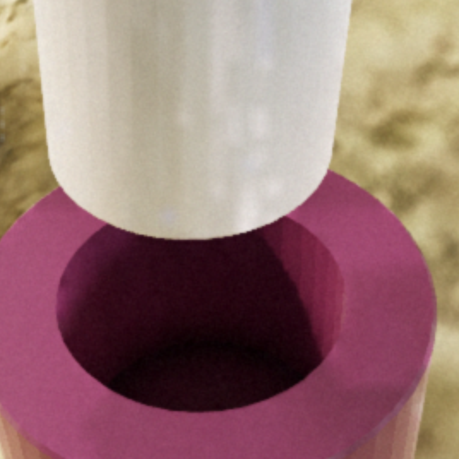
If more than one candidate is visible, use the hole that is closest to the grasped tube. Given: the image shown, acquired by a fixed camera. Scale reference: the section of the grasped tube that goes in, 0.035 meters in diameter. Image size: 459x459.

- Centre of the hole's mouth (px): (199, 295)
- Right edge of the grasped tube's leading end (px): (329, 147)
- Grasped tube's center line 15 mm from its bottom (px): (189, 47)
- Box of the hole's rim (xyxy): [56, 196, 346, 412]
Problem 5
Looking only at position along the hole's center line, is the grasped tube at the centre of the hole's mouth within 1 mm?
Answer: No
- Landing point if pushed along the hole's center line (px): (197, 292)
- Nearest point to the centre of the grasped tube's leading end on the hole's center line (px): (191, 154)
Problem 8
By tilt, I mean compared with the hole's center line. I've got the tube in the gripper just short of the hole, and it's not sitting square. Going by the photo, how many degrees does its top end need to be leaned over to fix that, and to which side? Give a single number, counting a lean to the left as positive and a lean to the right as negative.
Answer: 3°
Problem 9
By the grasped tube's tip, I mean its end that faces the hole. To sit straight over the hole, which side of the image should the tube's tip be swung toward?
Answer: Right
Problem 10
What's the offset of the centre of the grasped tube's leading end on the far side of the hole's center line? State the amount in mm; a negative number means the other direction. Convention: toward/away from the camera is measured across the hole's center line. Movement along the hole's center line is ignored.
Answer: 0.6
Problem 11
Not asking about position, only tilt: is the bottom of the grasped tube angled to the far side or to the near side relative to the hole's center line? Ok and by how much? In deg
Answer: Near side, 3°
